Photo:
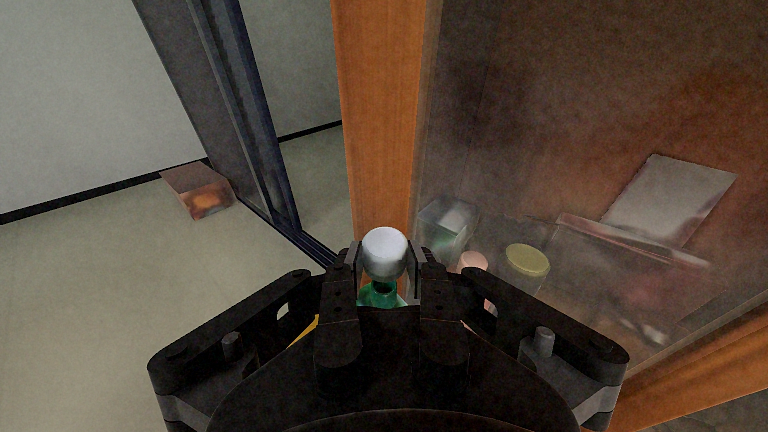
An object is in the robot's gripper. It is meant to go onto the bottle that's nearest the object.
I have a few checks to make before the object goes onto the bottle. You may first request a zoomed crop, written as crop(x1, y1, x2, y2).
crop(310, 200, 440, 330)
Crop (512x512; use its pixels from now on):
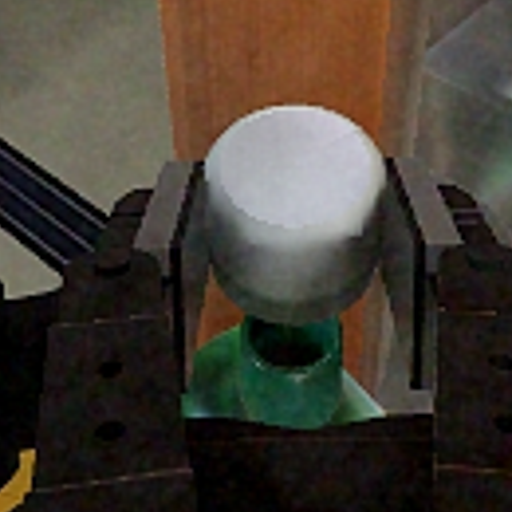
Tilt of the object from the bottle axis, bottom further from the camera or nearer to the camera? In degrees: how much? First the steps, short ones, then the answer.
If it were straight, the object would be seen about 41° from end-on
It's seen about 35° from end-on
Its back end leans 41 - 35 = 6° nearer to the camera, so its bottom points further from the camera
Answer: further, 6°
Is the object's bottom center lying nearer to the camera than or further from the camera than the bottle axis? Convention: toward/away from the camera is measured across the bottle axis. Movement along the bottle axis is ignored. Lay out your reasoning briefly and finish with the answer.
Bottom at (294, 248), bottle at (291, 331)
Gap along the axis ≈ 35.9 mm
Pushed straight on, it lands at (292, 364)
Its miss has a component of 32.9 px nearer to the camera
Scale that way ≈ 4.08 px/mm
Offset = 32.9 / 4.08 = 8.1 mm
Answer: nearer
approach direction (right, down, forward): [0.00, 0.79, 0.61]
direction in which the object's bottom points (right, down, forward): [0.00, 0.72, 0.69]
